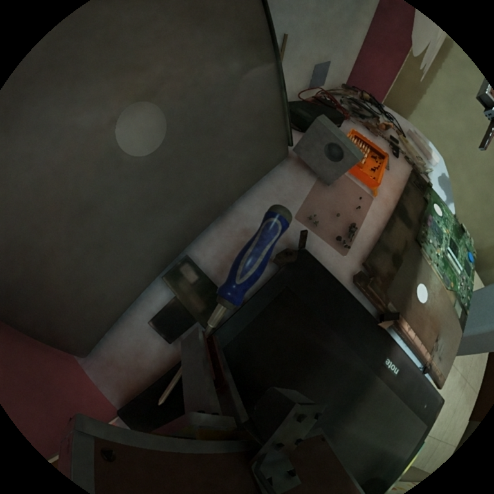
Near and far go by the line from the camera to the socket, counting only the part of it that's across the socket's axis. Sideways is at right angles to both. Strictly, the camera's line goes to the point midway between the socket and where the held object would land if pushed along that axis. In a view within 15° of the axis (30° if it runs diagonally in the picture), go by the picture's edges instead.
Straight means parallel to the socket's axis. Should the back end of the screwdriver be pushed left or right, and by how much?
Left, 12°

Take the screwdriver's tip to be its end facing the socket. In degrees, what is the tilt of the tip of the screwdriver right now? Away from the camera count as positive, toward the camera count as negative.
-6°

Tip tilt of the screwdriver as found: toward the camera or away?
As found, the tip is tilted 6° toward the camera.

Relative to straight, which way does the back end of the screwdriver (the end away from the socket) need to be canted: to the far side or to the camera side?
Camera side

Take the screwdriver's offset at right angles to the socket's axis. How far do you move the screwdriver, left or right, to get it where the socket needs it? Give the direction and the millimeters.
5.6 mm left

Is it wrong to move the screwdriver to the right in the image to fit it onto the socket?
Yes
